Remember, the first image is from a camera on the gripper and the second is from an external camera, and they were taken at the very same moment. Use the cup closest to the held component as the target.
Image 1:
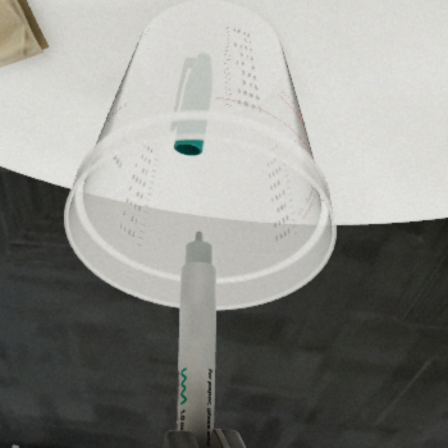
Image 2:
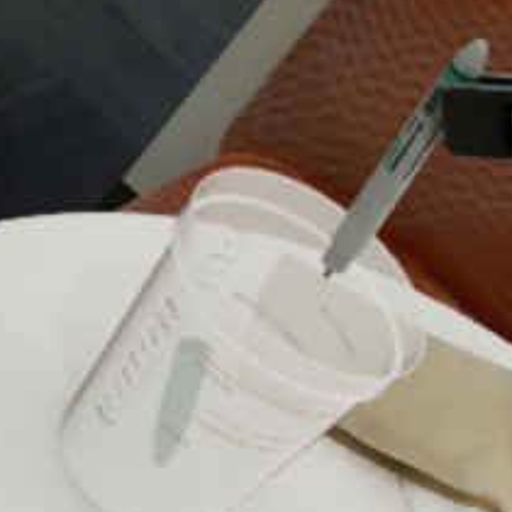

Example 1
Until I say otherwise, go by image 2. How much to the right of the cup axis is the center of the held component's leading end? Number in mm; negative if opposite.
4.2

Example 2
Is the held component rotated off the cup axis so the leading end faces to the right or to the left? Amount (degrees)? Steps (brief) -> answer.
Leading end at (324, 277)
50 mm back along its center line: (397, 169)
If it were straight, that would be at (412, 177)
The difference has a component of 17.2 px to the left
At about 3.12 px/mm, that's 17.2 / 3.12 = 5.5 mm
Its tail end leans asin(5.5 / 50) = 6° that way, so its leading end points to the right
So: 6° right

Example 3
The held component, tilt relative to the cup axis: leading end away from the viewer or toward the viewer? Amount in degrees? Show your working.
Leading end at (324, 277)
50 mm back along its center line: (397, 169)
If it were straight, that would be at (412, 177)
The difference has a component of 3.1 px toward the viewer
At about 1.36 px/mm, that's 3.1 / 1.36 = 2.3 mm
Its tail end leans asin(2.3 / 50) = 3° that way, so its leading end points away from the viewer
So: 3° away
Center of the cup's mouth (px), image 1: (199, 238)
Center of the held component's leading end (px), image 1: (199, 231)
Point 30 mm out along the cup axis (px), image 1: (194, 311)
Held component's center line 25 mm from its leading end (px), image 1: (198, 296)
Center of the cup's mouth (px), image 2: (314, 270)
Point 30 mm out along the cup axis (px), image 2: (365, 211)
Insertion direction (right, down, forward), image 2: [-0.65, 0.64, 0.41]
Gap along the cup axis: 0.4 mm
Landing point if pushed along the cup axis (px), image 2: (324, 278)
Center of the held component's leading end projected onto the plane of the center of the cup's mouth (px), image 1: (199, 230)

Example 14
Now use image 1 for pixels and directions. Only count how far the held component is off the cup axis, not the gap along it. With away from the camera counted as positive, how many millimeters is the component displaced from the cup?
-4.2 mm
